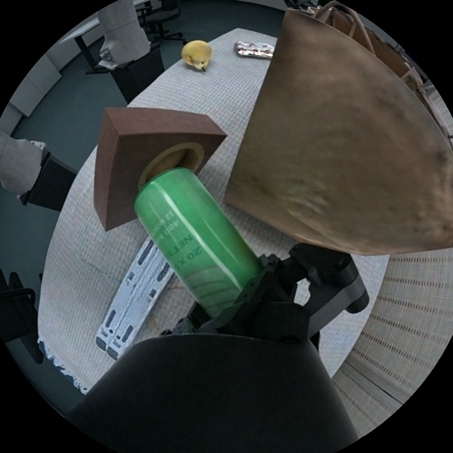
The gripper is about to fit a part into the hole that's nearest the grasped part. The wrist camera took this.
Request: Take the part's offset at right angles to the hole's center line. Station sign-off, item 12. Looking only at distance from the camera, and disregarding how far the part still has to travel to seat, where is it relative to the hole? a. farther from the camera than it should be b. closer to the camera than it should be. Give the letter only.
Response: b
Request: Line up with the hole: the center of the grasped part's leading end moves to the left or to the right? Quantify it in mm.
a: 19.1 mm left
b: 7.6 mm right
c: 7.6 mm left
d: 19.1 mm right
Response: d
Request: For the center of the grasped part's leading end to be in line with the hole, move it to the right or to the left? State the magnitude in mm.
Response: 19.1 mm right
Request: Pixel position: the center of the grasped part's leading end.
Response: (163, 190)
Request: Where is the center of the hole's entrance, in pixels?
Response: (172, 172)
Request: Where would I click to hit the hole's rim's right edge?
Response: (198, 154)
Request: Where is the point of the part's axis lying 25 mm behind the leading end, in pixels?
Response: (176, 210)
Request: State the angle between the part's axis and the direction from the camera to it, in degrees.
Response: 65
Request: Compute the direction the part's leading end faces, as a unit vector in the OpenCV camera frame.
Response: [-0.60, -0.80, 0.06]
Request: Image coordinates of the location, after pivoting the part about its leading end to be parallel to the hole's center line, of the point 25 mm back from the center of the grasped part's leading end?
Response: (176, 210)
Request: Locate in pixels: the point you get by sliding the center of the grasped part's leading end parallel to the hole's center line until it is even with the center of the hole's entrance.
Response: (154, 177)
